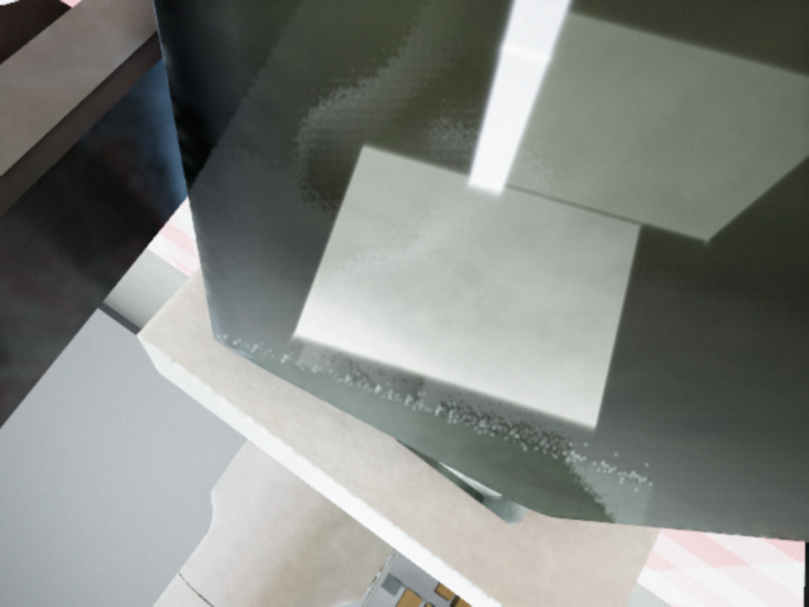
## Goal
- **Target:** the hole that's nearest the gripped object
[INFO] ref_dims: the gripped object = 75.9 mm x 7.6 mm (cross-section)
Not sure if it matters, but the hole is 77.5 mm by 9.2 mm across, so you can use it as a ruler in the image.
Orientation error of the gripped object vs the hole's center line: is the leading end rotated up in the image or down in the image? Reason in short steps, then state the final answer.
Leading end at (390, 416)
50 mm back along its center line: (468, 377)
If it were straight, that would be at (473, 368)
The difference has a component of 10.0 px down in the image
At about 7.59 px/mm, that's 10.0 / 7.59 = 1.3 mm
Its tail end leans asin(1.3 / 50) = 1° that way, so its leading end points up in the image
Final answer: Up
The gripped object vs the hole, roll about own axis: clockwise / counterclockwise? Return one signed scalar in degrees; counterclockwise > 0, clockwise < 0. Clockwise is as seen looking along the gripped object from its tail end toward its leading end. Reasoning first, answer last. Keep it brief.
Across its leading end, its midline runs from (236, 334) to (538, 494)
Matched to the hole, that would run from (252, 312) to (527, 518)
So it's rolled about 9° counterclockwise
Final answer: +9
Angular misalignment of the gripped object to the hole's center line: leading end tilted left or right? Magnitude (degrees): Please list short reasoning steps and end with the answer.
Leading end at (390, 416)
50 mm back along its center line: (468, 377)
If it were straight, that would be at (473, 368)
The difference has a component of 5.1 px left
At about 7.3 px/mm, that's 5.1 / 7.3 = 0.7 mm
Its tail end leans asin(0.7 / 50) = 1° that way, so its leading end points right
Final answer: 1° right
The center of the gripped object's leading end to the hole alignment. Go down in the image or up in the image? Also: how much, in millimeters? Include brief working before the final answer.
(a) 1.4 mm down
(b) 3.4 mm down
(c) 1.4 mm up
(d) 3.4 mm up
Leading end at (390, 416), hole at (391, 412)
Gap along the axis ≈ 18.4 mm
Pushed straight in, it lands at (372, 426)
Its miss has a component of 14.9 px down in the image
Scale that way ≈ 4.42 px/mm
Offset = 14.9 / 4.42 = 3.4 mm
Final answer: d
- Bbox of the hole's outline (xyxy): [243, 295, 535, 530]
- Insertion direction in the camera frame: [-0.24, 0.28, 0.93]
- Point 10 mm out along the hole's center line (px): (401, 405)
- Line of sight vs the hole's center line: 15°
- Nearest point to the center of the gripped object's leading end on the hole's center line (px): (411, 400)
